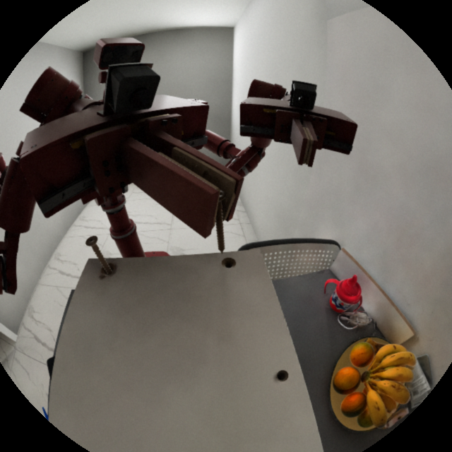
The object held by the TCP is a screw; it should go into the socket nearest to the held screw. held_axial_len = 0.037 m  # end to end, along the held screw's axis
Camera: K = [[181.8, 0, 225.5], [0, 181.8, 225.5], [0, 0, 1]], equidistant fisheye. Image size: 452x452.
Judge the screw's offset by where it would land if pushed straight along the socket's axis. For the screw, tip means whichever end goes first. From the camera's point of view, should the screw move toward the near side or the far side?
Toward the near side.
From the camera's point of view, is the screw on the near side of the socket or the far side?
The far side.
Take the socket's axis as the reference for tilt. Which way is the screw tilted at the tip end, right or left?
Right
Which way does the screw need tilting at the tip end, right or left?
Left
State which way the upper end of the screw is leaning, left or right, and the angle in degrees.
Left, 3 degrees
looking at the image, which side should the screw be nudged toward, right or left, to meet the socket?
right
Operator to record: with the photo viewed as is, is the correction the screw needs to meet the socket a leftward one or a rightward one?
Rightward
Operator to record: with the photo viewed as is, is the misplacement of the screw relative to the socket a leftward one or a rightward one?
Leftward
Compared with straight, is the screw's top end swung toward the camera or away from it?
The top end is swung toward the camera.
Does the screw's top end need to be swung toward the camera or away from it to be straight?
The top end needs to be swung away from the camera.
